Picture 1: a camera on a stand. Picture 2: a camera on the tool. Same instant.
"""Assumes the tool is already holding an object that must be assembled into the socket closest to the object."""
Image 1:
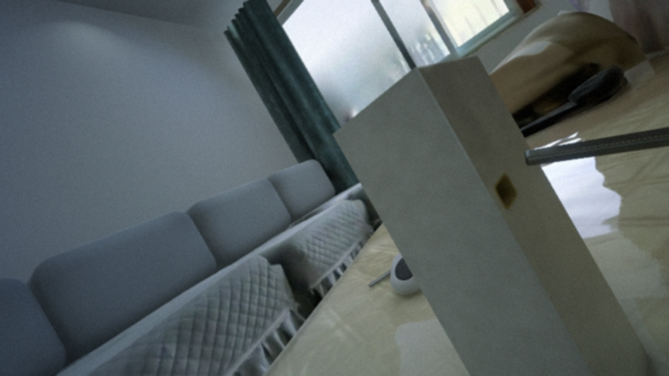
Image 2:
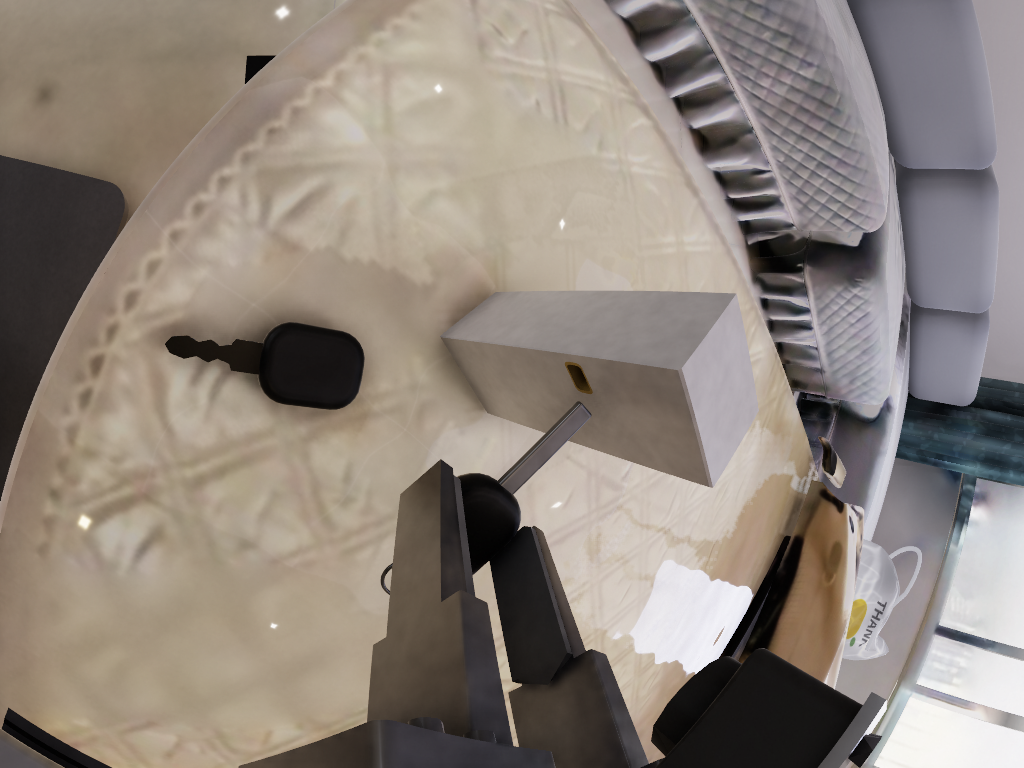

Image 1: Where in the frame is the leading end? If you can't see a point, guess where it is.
(524, 158)

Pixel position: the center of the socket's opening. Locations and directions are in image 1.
(506, 190)

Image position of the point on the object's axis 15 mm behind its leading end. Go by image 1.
(610, 145)

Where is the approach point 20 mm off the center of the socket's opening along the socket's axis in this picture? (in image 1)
(615, 155)

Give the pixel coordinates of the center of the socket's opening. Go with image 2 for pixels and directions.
(578, 378)

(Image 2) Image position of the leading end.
(585, 407)

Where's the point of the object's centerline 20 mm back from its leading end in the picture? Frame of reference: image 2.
(532, 461)

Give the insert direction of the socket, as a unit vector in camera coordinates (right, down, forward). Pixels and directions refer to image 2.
[0.67, -0.63, 0.40]

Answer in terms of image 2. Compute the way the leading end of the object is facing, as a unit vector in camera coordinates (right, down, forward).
[0.71, -0.71, 0.03]

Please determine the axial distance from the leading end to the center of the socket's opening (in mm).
5.3 mm

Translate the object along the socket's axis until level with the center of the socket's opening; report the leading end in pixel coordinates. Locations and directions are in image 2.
(597, 394)

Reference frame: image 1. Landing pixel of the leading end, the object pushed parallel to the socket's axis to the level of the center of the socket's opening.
(502, 167)

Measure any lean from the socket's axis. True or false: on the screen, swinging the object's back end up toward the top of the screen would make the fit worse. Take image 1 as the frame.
False

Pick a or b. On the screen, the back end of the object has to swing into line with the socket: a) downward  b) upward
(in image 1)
b

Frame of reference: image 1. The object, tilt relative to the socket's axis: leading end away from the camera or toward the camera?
Toward

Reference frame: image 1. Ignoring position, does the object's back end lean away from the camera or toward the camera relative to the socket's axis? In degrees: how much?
Away, 17°

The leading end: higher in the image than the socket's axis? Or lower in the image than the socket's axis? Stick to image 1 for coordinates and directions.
Higher

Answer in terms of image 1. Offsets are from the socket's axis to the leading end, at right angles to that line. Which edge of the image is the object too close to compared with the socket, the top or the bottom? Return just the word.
top

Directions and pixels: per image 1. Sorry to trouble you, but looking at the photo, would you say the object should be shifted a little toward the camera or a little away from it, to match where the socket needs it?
toward

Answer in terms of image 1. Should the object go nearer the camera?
Yes

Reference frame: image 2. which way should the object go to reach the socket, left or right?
left

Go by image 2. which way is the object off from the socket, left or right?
right
